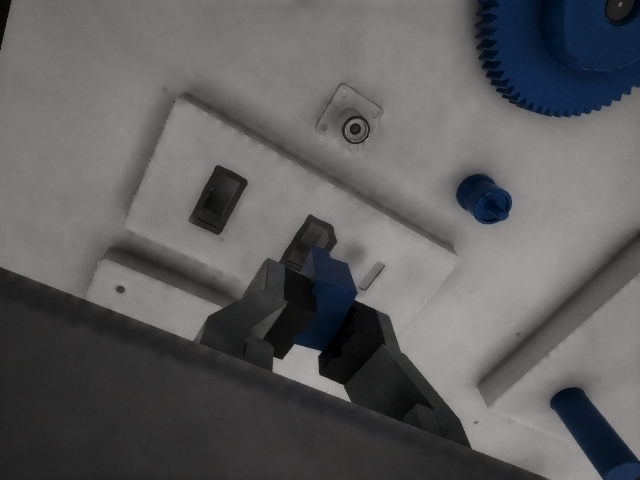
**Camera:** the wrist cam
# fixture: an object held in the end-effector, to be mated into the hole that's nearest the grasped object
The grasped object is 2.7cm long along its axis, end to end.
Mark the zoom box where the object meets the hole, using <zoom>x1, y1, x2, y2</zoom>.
<zoom>220, 160, 410, 350</zoom>
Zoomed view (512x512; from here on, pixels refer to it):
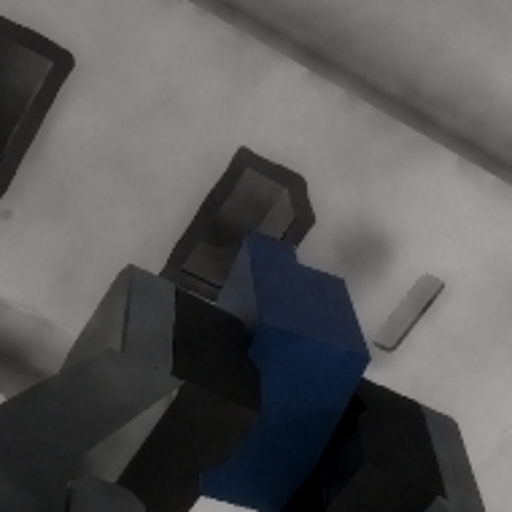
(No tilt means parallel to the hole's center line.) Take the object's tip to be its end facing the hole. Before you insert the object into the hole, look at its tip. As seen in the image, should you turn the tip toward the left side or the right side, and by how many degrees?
The right side, 2 degrees
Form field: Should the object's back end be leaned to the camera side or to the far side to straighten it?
The back end should be leaned 3° to the far side.
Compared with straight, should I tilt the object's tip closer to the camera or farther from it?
Closer to the camera.
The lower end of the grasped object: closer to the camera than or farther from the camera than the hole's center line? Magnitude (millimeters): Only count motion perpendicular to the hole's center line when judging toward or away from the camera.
0 mm
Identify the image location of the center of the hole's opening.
[243, 235]
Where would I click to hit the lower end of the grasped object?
[252, 296]
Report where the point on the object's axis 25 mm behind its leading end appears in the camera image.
[273, 413]
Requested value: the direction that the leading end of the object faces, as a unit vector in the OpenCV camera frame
[-0.10, -0.41, 0.91]
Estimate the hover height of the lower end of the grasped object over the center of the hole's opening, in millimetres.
16 mm
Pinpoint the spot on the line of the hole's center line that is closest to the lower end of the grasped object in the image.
[248, 296]
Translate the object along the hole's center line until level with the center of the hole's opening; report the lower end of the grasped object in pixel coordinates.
[246, 235]
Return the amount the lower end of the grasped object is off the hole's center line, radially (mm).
0 mm
